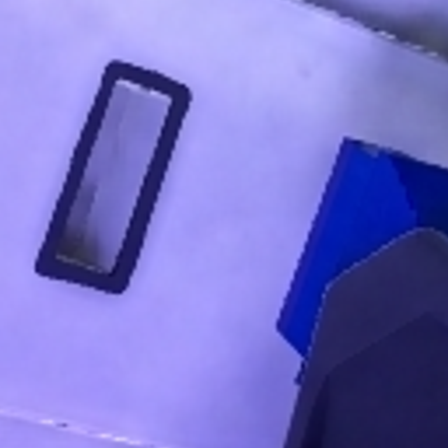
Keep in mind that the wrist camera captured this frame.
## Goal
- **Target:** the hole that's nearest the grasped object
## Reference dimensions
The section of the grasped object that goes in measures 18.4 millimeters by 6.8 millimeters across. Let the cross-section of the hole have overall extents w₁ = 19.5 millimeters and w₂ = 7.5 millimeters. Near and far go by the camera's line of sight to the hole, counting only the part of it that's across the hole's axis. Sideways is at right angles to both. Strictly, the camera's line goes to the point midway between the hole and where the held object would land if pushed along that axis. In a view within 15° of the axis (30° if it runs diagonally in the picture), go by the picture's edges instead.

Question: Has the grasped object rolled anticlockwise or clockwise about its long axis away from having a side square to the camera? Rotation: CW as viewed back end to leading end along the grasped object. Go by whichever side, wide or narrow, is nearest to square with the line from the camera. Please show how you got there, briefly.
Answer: Across its leading end, its midline runs from (306, 336) to (376, 144)
Square to the camera, that would run from (274, 320) to (406, 161)
So it's rolled about 23° anticlockwise
Final answer: anticlockwise
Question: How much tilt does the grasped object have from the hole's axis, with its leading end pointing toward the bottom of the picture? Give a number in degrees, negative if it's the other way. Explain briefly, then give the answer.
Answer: Leading end at (341, 240)
10 mm back along its center line: (387, 280)
If it were straight, that would be at (404, 259)
The difference has a component of 24.1 px toward the bottom of the picture
At about 11.92 px/mm, that's 24.1 / 11.92 = 2.0 mm
Its back end leans asin(2.0 / 10) = 12° that way, so its leading end points toward the top of the picture
Final answer: -12
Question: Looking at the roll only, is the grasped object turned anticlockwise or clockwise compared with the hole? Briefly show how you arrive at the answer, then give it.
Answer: Across its leading end, its midline runs from (306, 336) to (376, 144)
Matched to the hole, that would run from (299, 334) to (383, 146)
So it's rolled about 5° anticlockwise
Final answer: anticlockwise
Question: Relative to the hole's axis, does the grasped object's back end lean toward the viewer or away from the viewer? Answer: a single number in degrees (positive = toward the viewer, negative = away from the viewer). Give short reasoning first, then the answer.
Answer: Leading end at (341, 240)
10 mm back along its center line: (387, 280)
If it were straight, that would be at (404, 259)
The difference has a component of 8.3 px toward the viewer
At about 9.45 px/mm, that's 8.3 / 9.45 = 0.9 mm
Its back end leans asin(0.9 / 10) = 5° that way, so its leading end points away from the viewer
Final answer: +5
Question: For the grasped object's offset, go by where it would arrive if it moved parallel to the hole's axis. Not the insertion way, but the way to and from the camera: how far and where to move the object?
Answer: 5.5 mm closer to the camera
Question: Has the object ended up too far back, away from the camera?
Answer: Yes
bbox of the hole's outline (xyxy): [52, 76, 177, 276]
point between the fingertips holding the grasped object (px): (433, 282)
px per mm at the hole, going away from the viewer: 8.6
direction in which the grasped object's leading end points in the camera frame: [-0.43, -0.17, 0.89]
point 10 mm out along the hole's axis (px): (160, 190)
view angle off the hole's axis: 27°
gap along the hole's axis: 34.8 mm
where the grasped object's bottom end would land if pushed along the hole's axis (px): (162, 185)
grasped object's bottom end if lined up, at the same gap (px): (290, 231)
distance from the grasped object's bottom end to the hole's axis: 5.5 mm
